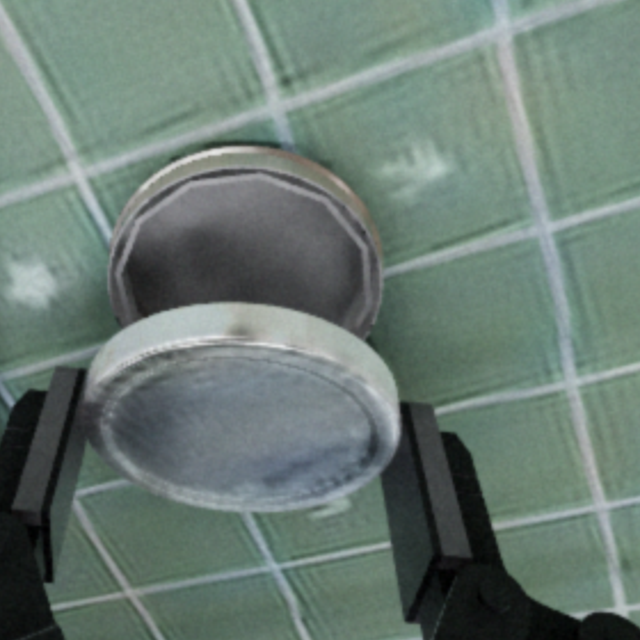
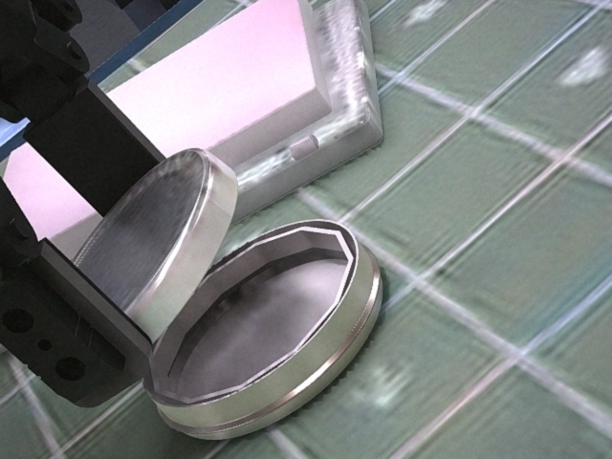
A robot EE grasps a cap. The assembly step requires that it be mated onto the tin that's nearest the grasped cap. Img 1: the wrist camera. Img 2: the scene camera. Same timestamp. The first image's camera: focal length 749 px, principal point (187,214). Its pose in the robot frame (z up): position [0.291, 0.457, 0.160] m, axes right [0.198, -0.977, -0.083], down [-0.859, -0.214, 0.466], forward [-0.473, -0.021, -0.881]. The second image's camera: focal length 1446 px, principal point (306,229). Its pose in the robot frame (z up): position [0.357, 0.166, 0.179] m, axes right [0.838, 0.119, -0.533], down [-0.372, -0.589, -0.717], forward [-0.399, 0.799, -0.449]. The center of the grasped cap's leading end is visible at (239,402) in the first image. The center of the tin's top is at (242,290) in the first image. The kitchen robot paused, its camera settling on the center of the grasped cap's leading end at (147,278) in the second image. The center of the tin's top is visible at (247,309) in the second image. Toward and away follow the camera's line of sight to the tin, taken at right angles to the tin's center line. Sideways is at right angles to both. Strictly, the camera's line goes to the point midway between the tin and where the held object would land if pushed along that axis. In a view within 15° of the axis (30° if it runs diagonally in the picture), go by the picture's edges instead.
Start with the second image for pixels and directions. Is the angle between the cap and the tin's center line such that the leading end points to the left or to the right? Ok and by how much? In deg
right, 14°
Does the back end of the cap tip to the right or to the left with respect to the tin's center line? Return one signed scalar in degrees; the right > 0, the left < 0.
-14
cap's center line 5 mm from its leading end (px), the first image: (238,422)
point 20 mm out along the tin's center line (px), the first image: (241,343)
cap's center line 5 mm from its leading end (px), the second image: (131,266)
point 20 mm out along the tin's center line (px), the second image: (201,251)
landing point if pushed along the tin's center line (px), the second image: (196,337)
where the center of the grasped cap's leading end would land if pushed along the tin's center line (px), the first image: (241,343)
